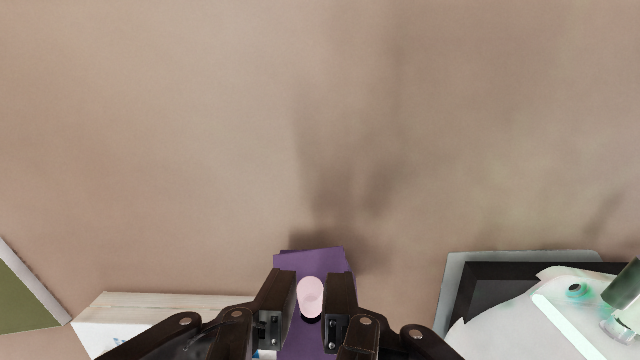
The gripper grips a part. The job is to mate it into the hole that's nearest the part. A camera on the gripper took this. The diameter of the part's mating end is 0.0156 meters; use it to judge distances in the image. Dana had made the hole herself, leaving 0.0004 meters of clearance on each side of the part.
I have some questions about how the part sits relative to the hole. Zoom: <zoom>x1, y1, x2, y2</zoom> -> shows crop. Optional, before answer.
<zoom>270, 260, 370, 360</zoom>
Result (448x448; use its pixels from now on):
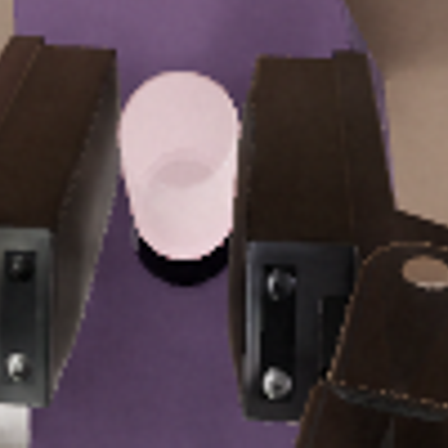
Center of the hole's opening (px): (186, 225)
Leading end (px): (184, 202)
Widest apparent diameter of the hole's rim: 119 px
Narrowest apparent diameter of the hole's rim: 110 px
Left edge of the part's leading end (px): (132, 207)
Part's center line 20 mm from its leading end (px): (181, 160)
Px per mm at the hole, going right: 6.8
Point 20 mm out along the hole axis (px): (183, 182)
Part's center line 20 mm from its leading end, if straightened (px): (181, 158)
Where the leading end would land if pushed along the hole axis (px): (184, 207)

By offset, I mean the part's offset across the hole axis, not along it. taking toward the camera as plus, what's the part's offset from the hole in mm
-2.5 mm

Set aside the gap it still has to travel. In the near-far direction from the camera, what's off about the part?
It's too far from the camera.

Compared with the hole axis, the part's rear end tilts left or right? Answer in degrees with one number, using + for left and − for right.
0

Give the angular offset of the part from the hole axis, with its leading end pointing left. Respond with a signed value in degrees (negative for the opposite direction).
0

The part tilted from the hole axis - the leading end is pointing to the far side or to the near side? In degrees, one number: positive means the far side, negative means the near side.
1
